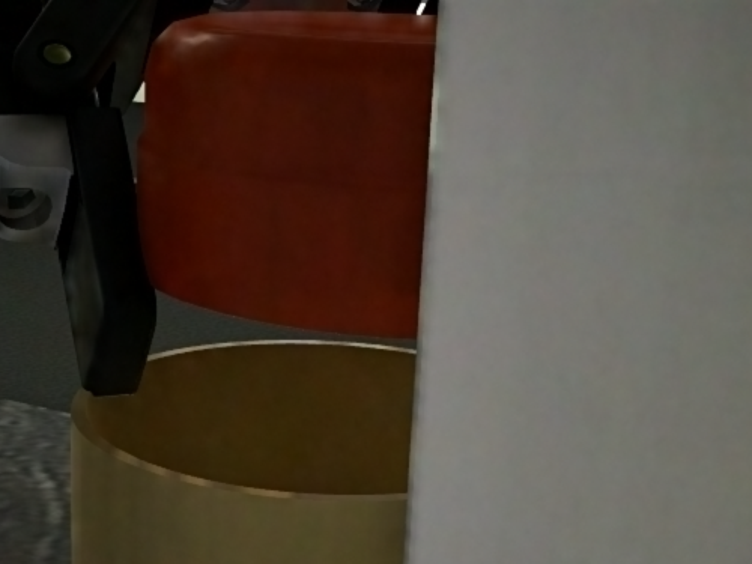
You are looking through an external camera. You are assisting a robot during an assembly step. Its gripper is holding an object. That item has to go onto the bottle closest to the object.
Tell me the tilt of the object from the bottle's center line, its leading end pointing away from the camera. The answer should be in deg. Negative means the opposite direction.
0
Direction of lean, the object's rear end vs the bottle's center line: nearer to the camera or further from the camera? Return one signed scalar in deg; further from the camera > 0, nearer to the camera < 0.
0
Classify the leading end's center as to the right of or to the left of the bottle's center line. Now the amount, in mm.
10.0 mm right
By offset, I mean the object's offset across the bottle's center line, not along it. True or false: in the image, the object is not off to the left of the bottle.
True
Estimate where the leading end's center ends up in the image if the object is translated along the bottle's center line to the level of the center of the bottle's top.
(392, 382)
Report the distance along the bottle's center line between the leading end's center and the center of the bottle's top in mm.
16.3 mm
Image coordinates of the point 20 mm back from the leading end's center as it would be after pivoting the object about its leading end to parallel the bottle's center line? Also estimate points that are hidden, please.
(406, 132)
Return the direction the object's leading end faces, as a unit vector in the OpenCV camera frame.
[-0.04, 0.96, 0.27]
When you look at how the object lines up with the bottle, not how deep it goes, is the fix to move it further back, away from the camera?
No
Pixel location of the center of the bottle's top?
(320, 407)
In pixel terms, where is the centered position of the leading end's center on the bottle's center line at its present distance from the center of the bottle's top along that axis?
(325, 291)
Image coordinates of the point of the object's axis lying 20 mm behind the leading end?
(406, 132)
